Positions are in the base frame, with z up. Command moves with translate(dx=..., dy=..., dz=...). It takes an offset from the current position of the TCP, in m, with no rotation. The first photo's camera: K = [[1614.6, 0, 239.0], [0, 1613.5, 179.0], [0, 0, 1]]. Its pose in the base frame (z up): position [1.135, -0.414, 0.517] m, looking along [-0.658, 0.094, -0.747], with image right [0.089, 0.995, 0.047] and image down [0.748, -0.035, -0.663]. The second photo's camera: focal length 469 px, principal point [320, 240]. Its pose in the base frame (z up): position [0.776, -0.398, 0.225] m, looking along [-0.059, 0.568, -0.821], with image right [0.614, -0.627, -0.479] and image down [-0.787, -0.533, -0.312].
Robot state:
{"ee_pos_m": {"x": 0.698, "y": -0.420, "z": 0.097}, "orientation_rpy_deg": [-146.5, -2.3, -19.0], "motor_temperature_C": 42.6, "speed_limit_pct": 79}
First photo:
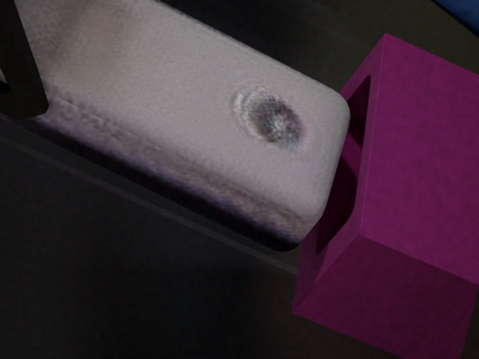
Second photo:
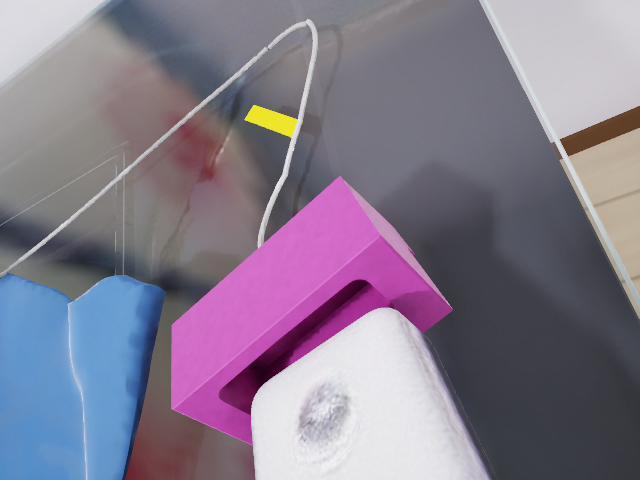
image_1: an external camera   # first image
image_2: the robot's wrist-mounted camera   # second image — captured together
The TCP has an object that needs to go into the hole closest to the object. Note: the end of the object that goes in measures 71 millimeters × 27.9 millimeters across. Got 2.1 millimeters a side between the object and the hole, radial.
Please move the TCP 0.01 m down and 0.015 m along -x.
translate(dx=-0.015, dy=0.000, dz=-0.010)
